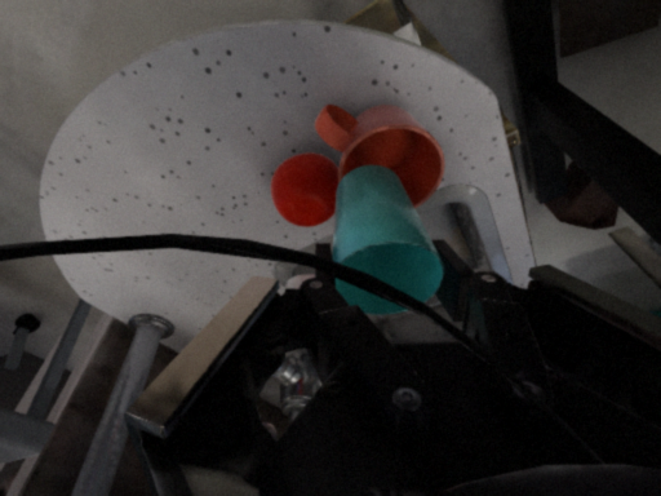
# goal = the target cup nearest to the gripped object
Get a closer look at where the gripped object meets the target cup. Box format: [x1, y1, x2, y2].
[250, 50, 500, 300]
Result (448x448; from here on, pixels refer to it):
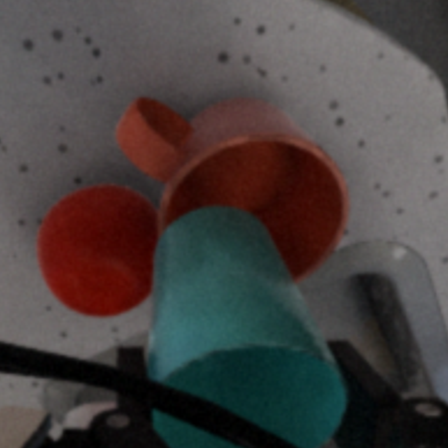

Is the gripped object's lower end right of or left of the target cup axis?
Left

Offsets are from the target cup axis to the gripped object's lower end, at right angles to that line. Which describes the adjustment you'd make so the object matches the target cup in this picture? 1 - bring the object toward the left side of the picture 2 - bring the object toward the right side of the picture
2
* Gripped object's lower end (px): (212, 255)
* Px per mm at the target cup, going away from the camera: 2.7
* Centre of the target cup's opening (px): (252, 225)
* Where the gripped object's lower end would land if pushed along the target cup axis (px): (212, 250)
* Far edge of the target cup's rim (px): (264, 291)
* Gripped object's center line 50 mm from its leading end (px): (235, 371)
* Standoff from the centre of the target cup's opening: 3.0 mm
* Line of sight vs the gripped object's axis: 37°

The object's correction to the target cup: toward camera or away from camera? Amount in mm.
Toward camera, 5.7 mm.

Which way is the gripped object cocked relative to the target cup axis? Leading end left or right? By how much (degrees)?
Left, 1°
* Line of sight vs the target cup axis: 35°
